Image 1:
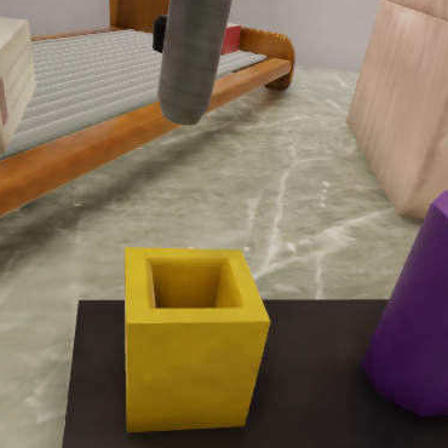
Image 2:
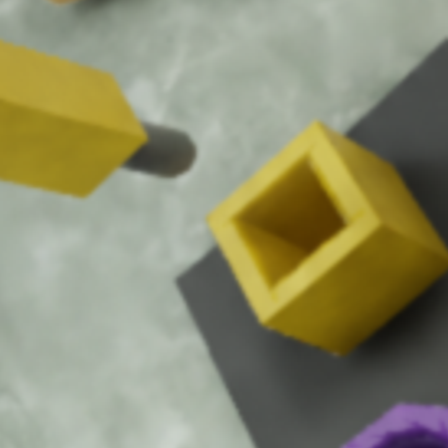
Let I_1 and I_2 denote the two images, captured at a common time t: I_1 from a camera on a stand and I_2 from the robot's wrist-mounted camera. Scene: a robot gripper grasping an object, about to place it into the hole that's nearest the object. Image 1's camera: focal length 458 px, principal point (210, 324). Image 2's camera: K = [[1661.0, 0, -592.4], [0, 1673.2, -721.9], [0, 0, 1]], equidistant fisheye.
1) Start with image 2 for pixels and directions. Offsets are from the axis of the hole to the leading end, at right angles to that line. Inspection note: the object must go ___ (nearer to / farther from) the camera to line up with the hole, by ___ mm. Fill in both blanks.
Nearer to, 4.4 mm

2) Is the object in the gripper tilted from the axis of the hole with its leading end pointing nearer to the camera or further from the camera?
further

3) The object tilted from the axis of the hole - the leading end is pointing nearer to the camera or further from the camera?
further

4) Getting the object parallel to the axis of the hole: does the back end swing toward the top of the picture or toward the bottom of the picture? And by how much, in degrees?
up, 8 degrees

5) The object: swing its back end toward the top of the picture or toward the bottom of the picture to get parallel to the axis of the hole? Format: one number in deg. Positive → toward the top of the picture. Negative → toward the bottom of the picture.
+8
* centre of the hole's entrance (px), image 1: (191, 280)
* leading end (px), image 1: (180, 118)
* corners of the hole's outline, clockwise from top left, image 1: (146, 258), (225, 259), (241, 306), (151, 306)
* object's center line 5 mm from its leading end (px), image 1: (186, 84)
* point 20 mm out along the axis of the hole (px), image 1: (201, 183)
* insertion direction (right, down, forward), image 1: [-0.11, 0.78, 0.62]
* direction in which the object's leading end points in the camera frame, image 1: [-0.22, 0.69, 0.69]
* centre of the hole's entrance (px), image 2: (290, 221)
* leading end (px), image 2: (183, 156)
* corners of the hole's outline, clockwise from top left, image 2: (233, 218), (307, 154), (349, 223), (271, 288)
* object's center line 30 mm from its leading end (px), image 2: (65, 127)
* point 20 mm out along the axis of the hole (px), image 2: (230, 190)
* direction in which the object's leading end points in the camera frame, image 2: [0.85, 0.45, 0.28]
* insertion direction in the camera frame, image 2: [0.79, 0.58, 0.21]
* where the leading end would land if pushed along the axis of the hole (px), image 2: (276, 205)
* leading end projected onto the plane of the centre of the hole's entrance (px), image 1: (169, 282)
